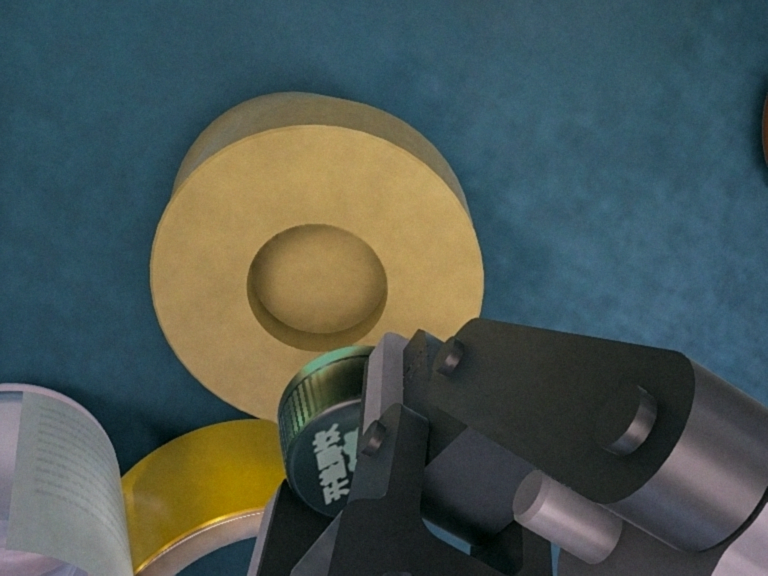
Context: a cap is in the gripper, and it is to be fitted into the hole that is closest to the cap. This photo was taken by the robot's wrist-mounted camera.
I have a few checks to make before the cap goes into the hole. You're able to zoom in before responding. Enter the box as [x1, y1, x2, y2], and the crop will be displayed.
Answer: [170, 80, 560, 470]
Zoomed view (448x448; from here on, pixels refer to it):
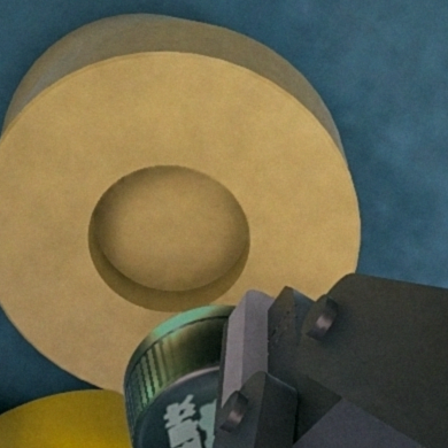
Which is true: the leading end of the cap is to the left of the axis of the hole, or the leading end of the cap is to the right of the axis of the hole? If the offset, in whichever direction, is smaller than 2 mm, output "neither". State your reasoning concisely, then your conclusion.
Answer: Leading end at [211, 378], hole at [169, 241]
Gap along the axis ≈ 34.2 mm
Pushed straight in, it lands at [215, 288]
Its miss has a component of 50.2 px to the right
Scale that way ≈ 4.94 px/mm
Offset = 50.2 / 4.94 = 10.2 mm
Final answer: Right
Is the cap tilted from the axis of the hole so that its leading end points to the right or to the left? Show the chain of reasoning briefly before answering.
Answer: Leading end at [211, 378]
10 mm back along its center line: [222, 414]
If it were straight, that would be at [209, 411]
The difference has a component of 13.0 px to the right
At about 6.04 px/mm, that's 13.0 / 6.04 = 2.2 mm
Its tail end leans asin(2.2 / 10) = 13° that way, so its leading end points to the left
Final answer: Left
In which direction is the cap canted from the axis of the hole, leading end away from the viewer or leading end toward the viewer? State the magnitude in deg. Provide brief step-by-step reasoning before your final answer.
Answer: Leading end at [211, 378]
10 mm back along its center line: [222, 414]
If it were straight, that would be at [209, 411]
The difference has a component of 2.9 px away from the viewer
At about 5.06 px/mm, that's 2.9 / 5.06 = 0.6 mm
Its tail end leans asin(0.6 / 10) = 3° that way, so its leading end points toward the viewer
Final answer: 3 deg toward
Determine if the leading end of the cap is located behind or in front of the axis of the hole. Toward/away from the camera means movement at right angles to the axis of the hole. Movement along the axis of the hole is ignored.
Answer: Behind
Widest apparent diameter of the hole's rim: 162 px
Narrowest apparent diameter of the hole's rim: 146 px
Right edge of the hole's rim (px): [249, 248]
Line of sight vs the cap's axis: 38 deg
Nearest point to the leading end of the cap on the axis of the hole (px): [156, 325]
